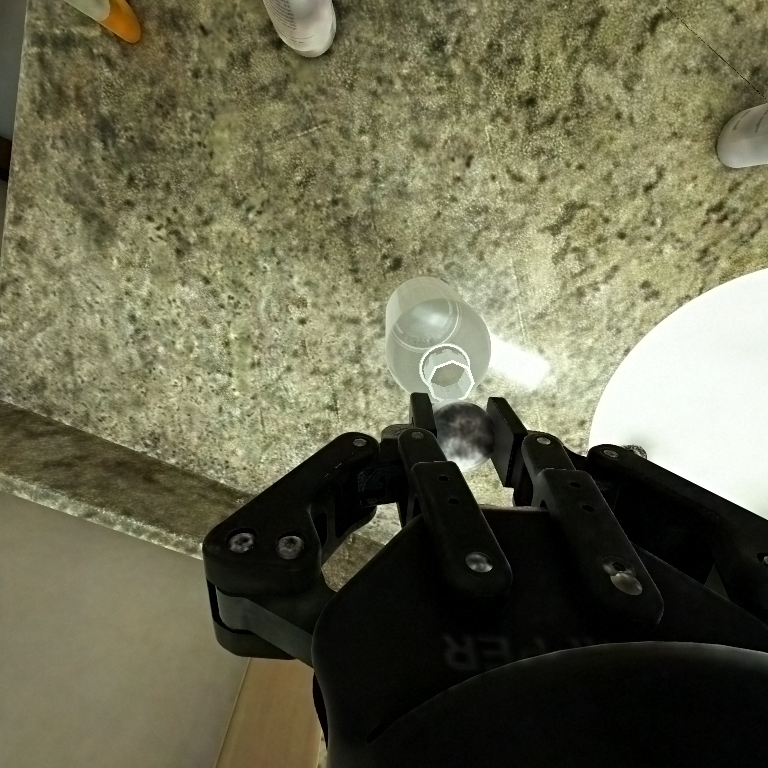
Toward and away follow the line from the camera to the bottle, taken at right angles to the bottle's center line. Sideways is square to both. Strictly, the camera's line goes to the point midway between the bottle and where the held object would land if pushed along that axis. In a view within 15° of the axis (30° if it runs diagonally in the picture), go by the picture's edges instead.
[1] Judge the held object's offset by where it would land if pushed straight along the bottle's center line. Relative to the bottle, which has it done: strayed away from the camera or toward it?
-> away
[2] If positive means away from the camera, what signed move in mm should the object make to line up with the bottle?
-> -12.8 mm
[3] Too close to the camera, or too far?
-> Too far.
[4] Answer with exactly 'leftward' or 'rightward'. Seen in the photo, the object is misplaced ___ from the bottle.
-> leftward
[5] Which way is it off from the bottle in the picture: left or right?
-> Left
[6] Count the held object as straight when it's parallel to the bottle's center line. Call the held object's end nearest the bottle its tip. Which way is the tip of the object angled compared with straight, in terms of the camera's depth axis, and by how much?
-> Away from the camera, 19.2°
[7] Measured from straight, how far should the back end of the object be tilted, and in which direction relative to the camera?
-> 19.2°, away from the camera
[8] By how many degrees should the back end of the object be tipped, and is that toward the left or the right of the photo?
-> 7.9°, toward the left.
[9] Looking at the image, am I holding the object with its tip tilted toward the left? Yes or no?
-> Yes
